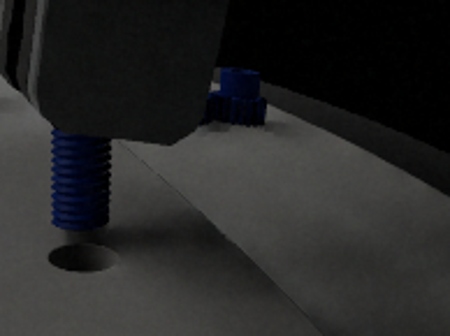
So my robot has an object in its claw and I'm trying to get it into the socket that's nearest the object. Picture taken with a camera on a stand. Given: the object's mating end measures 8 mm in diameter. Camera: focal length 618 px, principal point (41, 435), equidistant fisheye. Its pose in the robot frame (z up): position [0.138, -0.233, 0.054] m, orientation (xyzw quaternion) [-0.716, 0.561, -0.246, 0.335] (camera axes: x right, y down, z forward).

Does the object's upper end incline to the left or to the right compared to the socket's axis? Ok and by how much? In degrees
1° right
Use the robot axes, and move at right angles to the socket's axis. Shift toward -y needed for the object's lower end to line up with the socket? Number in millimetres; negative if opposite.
+2
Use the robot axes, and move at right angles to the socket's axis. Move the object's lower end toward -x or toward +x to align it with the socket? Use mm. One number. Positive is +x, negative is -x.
-7
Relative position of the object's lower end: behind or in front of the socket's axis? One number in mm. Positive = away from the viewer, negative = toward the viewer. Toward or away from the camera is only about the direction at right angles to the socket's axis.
+7
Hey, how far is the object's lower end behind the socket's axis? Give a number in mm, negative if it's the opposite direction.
+7
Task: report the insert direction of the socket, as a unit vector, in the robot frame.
[0.00, 0.00, -1.00]
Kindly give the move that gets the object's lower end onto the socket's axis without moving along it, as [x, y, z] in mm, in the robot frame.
[-7.2, -1.9, 0.0]
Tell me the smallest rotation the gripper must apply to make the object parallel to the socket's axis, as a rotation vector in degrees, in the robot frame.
[0, -1, 0]
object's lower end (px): (80, 221)
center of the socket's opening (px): (83, 256)
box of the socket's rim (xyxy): [48, 243, 117, 271]
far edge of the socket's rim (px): (83, 243)
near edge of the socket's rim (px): (83, 271)
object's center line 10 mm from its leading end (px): (81, 153)
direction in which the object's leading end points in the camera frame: [0.01, 0.77, 0.64]
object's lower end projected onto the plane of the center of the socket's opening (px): (80, 235)
